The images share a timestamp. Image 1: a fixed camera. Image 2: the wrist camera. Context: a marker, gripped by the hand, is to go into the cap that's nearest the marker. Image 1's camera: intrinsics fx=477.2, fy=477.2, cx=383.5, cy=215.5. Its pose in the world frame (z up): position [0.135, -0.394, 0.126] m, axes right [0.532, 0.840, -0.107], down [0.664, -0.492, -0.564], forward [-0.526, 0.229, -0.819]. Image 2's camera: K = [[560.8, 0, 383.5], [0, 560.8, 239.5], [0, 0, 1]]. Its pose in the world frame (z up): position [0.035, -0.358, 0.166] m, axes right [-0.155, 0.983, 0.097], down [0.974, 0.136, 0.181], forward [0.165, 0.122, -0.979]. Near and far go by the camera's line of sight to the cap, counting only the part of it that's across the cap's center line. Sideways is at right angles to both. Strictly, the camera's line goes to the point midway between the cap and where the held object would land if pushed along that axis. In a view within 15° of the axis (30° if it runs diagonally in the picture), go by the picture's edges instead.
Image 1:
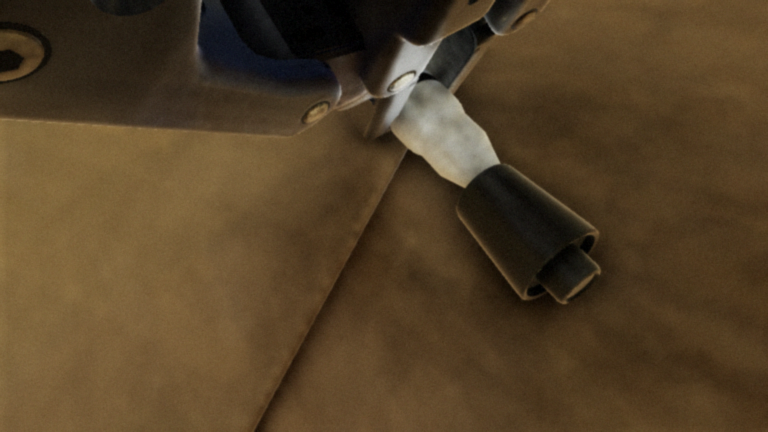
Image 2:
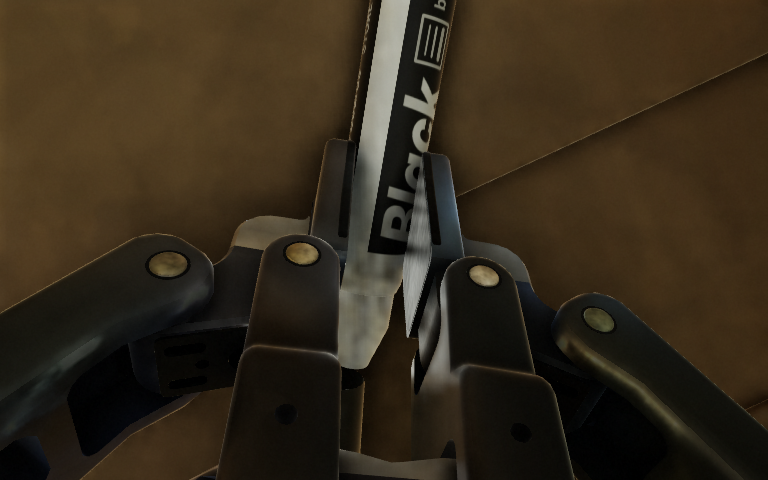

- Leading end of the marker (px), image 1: (489, 180)
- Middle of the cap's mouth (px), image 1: (484, 192)
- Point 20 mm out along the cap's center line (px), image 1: (430, 138)
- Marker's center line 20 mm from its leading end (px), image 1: (437, 129)
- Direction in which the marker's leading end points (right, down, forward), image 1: [0.52, 0.67, -0.53]
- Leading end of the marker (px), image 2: (351, 361)
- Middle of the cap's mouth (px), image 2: (332, 376)
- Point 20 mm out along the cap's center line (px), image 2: (344, 294)
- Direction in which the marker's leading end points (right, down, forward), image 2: [-0.17, 0.97, 0.17]
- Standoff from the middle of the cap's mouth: 3.2 mm
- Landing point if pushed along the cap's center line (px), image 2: (349, 374)
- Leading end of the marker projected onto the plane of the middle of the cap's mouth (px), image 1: (498, 189)

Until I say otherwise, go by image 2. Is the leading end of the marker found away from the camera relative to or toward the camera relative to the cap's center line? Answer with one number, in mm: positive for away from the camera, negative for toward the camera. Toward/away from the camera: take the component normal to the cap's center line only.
2.7

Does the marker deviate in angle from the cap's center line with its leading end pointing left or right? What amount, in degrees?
0.9 degrees left

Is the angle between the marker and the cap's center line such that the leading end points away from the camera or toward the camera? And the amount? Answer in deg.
0.7 degrees away
